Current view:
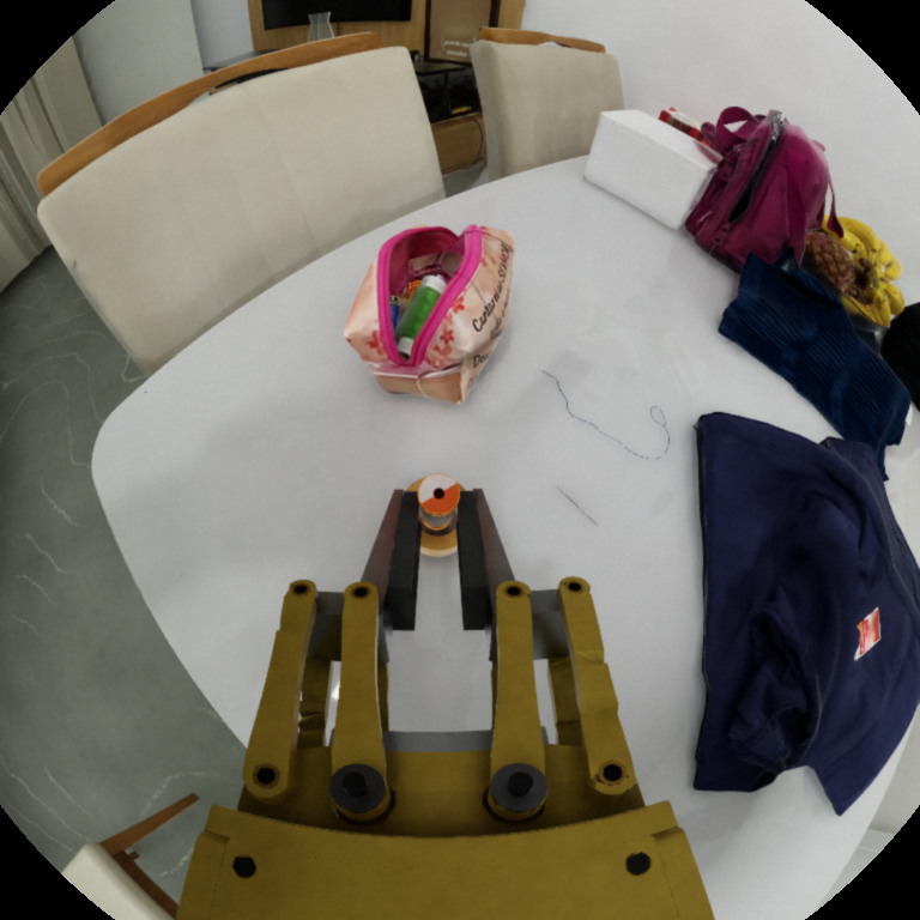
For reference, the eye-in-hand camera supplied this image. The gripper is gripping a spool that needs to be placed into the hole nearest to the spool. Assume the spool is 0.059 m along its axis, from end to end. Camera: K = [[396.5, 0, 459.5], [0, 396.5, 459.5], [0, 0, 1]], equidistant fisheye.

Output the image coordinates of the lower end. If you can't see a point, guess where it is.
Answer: (436, 514)
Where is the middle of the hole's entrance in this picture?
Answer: (436, 511)
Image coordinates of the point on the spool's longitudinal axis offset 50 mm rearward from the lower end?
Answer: (438, 497)
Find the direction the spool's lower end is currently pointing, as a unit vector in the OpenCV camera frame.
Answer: [-0.07, 0.28, 0.96]
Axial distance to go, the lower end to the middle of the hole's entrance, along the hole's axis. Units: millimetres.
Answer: 4.4 mm
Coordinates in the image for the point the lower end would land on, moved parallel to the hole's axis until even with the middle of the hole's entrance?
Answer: (436, 516)
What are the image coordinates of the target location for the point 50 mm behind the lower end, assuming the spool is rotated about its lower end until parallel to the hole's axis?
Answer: (440, 483)
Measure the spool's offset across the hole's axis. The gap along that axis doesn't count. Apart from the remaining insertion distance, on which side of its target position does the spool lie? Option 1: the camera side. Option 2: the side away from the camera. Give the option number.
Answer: 1
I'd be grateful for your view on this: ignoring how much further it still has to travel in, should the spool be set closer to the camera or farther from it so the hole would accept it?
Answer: farther
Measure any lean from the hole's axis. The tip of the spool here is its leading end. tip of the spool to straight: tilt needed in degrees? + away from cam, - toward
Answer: -7°
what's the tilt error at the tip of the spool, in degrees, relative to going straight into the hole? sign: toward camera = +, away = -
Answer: -7°
